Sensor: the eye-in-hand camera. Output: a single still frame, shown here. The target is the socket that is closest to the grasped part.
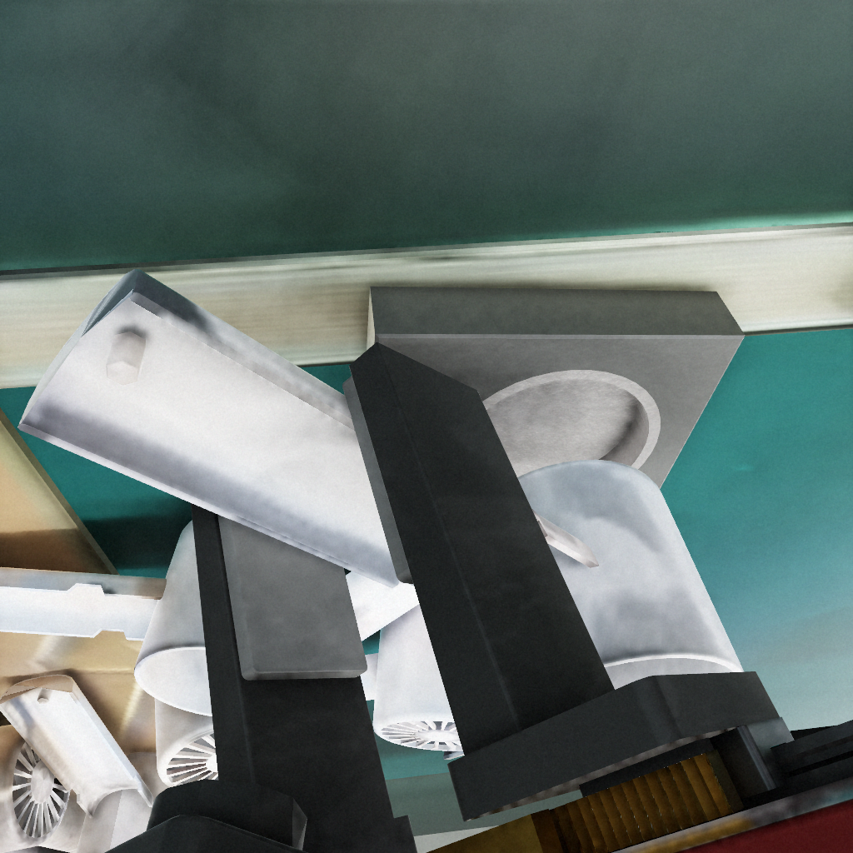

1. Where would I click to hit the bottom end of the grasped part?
(562, 521)
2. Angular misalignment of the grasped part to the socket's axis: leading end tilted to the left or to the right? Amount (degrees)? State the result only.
0 deg
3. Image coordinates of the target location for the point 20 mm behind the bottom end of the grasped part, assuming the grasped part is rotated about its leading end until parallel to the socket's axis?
(580, 584)
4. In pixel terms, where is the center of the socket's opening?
(552, 449)
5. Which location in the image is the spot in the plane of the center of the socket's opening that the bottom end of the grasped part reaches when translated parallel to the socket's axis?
(539, 446)
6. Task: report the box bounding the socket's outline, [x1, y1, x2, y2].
[456, 379, 649, 507]
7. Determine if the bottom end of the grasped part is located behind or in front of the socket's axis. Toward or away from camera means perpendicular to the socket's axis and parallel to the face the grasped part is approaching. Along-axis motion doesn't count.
in front
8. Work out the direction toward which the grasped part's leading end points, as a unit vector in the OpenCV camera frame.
[-0.12, -0.72, 0.68]
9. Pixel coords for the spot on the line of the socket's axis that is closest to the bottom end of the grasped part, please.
(575, 524)
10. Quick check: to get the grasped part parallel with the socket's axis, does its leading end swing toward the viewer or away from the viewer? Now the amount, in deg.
1 deg toward
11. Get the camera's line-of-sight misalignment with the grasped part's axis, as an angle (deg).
57
